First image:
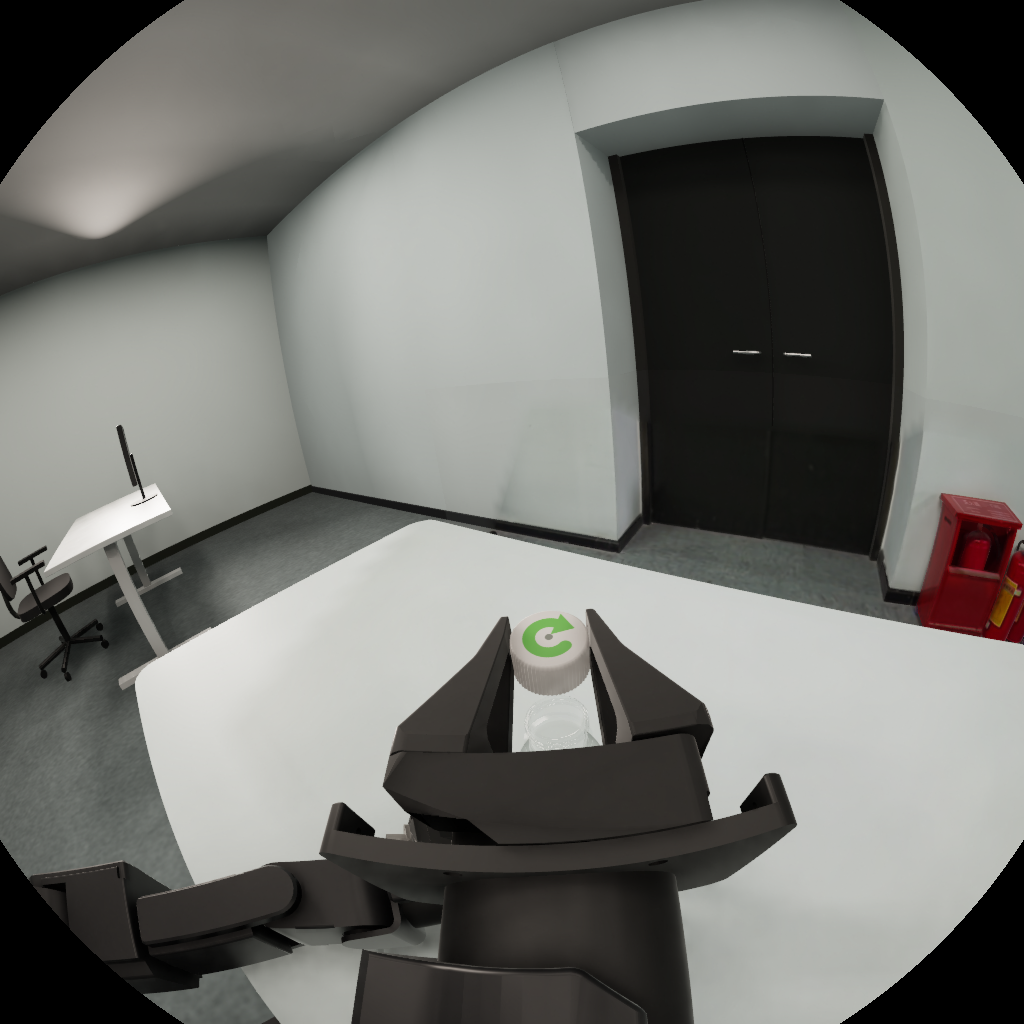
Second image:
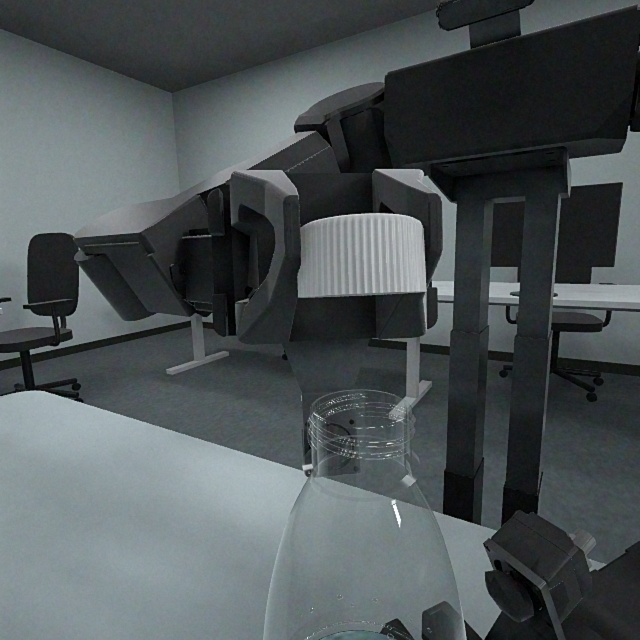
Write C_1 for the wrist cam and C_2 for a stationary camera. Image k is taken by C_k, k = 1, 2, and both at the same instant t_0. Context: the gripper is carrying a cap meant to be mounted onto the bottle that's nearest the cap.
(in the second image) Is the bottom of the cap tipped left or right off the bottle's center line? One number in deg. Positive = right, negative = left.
+2
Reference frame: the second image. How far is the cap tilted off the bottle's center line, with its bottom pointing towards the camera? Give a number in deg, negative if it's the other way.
+8
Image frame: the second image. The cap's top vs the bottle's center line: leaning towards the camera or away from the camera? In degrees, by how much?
Away, 8 degrees
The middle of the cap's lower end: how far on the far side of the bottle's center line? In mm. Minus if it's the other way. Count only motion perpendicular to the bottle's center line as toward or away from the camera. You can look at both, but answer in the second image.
-2.6
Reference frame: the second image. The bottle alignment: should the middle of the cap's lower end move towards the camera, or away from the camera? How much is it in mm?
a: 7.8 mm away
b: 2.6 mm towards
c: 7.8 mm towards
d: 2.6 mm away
d
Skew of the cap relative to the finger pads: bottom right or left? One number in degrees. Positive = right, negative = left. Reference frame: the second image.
+1
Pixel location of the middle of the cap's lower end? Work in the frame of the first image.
(551, 664)
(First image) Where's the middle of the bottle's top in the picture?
(556, 716)
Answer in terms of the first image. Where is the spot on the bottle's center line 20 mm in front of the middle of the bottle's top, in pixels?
(553, 686)
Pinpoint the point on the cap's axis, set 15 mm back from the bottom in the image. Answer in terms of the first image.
(549, 640)
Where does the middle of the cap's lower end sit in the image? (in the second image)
(361, 294)
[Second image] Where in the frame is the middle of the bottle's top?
(360, 406)
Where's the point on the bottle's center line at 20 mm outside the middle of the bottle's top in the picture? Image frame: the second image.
(360, 333)
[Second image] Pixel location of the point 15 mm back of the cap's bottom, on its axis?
(358, 234)
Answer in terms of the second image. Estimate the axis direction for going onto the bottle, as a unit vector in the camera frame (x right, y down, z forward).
[0.03, 0.98, 0.18]
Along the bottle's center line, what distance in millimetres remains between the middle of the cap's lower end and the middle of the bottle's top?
30.5 mm
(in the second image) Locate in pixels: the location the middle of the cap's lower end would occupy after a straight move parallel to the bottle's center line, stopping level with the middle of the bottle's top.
(362, 409)
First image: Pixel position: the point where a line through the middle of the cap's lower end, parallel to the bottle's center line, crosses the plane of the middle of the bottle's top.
(556, 711)
